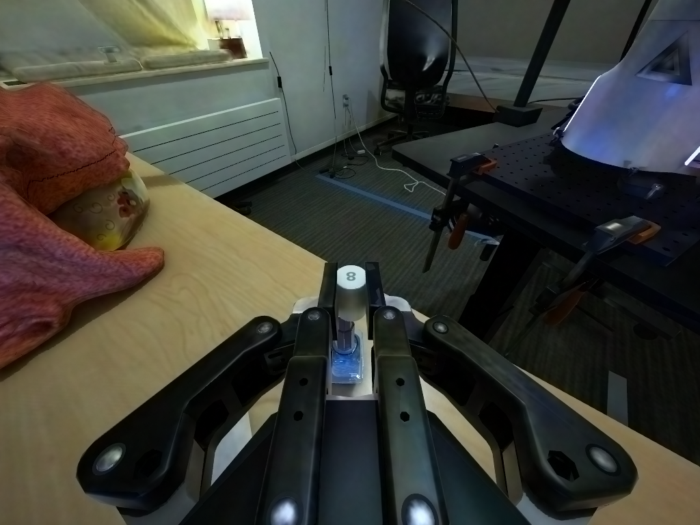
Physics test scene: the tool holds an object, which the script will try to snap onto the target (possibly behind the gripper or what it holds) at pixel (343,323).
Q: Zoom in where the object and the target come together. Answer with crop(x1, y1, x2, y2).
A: crop(310, 270, 410, 370)
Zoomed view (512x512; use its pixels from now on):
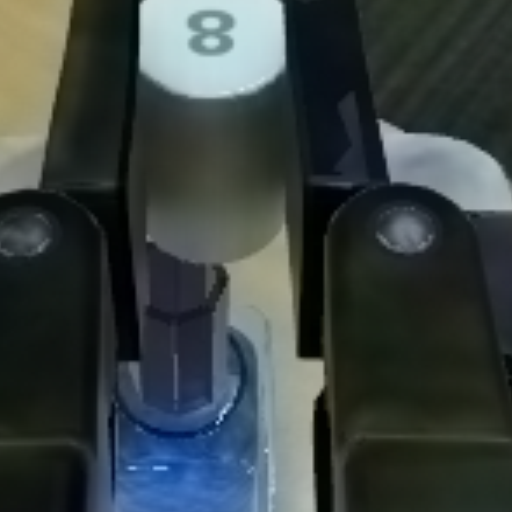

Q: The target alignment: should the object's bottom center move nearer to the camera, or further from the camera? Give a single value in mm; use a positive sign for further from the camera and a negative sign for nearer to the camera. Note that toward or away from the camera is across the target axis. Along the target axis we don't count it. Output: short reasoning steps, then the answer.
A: Bottom at (212, 198), target at (174, 276)
Gap along the axis ≈ 20.1 mm
Pushed straight on, it lands at (212, 292)
Its miss has a component of 17.1 px nearer to the camera
Scale that way ≈ 7.03 px/mm
Offset = 17.1 / 7.03 = 2.4 mm
So: 2.4
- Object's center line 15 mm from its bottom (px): (212, 113)
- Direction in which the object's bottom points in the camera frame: [0.01, 0.72, 0.69]
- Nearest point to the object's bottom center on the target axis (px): (171, 181)
